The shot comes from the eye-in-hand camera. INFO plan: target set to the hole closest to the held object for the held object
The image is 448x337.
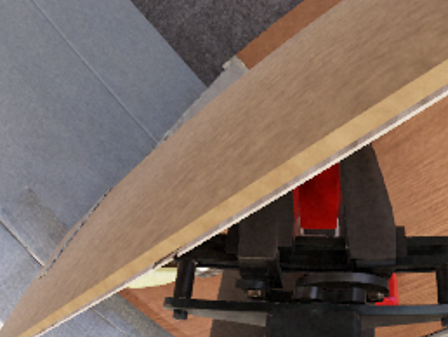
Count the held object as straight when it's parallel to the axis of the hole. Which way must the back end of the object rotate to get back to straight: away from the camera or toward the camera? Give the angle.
Toward the camera, 3°
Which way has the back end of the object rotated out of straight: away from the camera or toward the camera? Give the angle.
Away from the camera, 3°
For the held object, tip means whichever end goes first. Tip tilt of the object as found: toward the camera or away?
As found, the tip is tilted 3° toward the camera.
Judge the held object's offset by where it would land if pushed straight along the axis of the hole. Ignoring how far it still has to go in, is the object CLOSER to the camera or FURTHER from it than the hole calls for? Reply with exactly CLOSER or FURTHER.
CLOSER
